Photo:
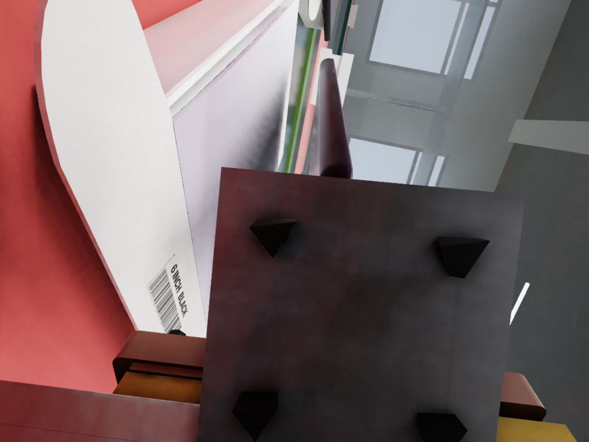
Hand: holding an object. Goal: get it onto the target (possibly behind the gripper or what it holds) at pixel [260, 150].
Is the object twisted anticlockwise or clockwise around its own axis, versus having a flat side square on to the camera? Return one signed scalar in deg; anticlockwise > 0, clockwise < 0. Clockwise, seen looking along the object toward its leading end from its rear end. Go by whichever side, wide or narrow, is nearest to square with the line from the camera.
+32
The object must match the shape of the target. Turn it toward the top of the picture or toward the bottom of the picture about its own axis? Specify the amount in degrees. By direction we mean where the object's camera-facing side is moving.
down, 8°
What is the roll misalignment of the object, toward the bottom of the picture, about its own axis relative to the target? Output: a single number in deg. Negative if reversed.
-8
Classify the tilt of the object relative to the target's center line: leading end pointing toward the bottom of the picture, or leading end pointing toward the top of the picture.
down
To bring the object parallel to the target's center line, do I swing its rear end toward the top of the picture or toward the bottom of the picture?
down
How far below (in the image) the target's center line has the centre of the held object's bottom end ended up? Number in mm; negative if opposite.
+19.7
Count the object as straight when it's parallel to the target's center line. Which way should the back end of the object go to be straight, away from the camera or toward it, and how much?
Toward the camera, 3 degrees.
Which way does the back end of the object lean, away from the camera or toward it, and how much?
Away from the camera, 3 degrees.
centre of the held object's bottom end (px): (308, 197)
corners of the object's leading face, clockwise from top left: (320, 58), (320, 175), (292, 390), (305, 204)
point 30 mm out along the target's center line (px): (314, 161)
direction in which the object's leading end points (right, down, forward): [-1.00, -0.09, 0.01]
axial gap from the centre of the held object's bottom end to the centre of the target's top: 31.3 mm
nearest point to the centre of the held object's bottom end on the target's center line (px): (316, 162)
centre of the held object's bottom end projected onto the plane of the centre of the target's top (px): (253, 185)
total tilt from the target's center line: 7°
